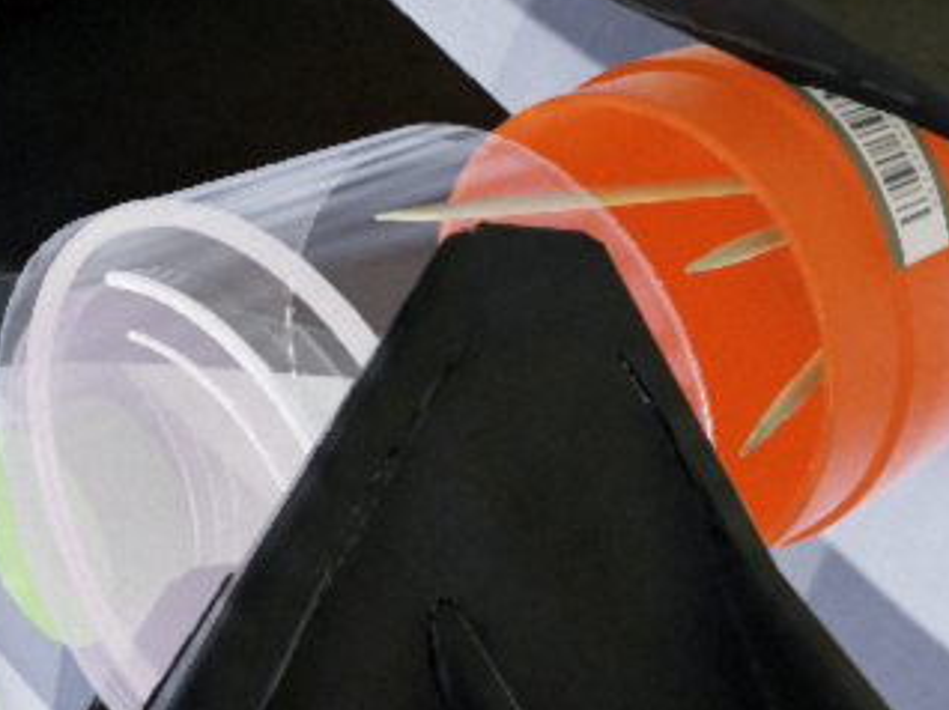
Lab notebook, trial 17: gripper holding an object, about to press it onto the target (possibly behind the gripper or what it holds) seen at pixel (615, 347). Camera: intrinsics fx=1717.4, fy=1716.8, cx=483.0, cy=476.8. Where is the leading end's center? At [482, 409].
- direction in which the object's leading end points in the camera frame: [0.67, -0.35, 0.66]
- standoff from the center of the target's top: 0.0147 m
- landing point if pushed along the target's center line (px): [592, 359]
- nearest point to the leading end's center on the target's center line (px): [504, 396]
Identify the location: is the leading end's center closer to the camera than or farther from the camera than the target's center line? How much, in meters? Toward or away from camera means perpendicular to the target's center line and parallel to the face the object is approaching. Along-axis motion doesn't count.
0.0031 m farther
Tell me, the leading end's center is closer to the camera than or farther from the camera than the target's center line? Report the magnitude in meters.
0.0031 m farther
